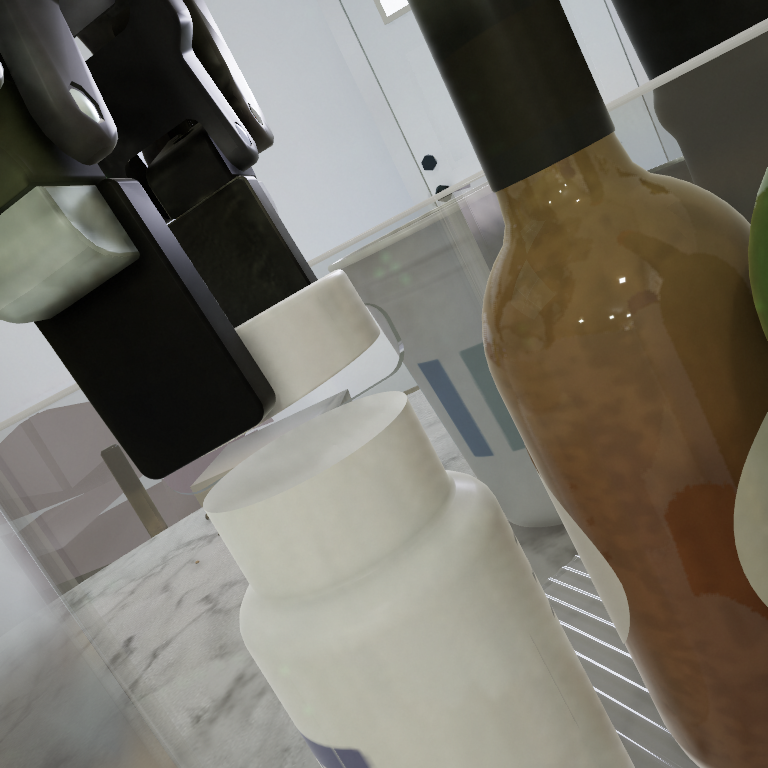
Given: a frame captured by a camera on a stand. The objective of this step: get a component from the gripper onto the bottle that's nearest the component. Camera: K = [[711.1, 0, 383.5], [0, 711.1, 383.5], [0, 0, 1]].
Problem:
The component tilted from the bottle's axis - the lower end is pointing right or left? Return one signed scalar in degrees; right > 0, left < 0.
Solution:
2
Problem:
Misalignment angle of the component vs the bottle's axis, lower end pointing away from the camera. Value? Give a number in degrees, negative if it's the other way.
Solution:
-1
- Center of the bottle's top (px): [305, 446]
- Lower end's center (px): [268, 399]
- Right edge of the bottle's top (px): [403, 390]
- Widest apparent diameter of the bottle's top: 230 px
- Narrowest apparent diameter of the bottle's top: 51 px
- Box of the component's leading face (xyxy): [150, 332, 382, 476]
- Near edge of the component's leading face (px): [276, 416]
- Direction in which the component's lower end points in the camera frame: [0.50, 0.85, 0.18]
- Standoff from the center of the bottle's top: 10.3 mm
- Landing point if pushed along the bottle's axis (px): [295, 449]
